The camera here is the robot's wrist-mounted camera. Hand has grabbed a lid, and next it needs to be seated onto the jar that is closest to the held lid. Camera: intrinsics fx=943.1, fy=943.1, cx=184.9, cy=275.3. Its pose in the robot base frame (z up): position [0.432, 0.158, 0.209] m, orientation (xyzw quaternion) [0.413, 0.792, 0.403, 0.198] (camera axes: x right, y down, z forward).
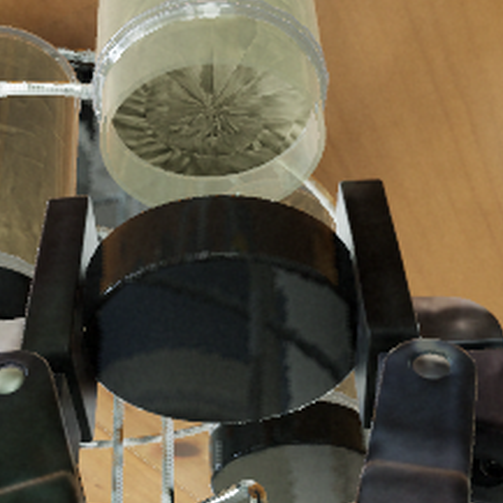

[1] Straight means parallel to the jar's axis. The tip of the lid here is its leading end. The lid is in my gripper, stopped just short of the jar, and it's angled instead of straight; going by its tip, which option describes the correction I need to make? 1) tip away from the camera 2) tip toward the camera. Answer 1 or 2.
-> 2
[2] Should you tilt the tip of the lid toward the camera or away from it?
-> toward
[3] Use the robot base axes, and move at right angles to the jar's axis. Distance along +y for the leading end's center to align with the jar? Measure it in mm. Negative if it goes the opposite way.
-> -3.7
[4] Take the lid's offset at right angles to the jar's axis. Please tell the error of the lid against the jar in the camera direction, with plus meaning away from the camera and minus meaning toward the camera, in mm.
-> +5.8 mm
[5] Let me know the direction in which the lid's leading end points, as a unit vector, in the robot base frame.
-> [0.04, 0.06, -1.00]
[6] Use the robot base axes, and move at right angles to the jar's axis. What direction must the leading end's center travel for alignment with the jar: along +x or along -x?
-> -x
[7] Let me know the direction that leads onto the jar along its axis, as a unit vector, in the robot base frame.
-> [0.00, 0.00, -1.00]
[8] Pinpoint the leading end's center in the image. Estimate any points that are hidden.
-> (220, 290)
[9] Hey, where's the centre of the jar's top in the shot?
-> (212, 145)
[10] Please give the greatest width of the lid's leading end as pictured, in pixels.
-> 273
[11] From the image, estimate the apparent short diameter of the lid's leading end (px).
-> 174
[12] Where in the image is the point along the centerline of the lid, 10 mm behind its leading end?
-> (221, 338)
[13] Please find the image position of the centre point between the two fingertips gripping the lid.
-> (219, 232)
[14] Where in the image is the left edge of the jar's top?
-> (99, 152)
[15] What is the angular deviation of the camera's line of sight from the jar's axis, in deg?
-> 45.6
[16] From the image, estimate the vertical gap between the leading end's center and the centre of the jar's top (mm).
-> 27.6
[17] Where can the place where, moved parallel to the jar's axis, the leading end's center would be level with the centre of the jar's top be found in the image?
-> (214, 168)
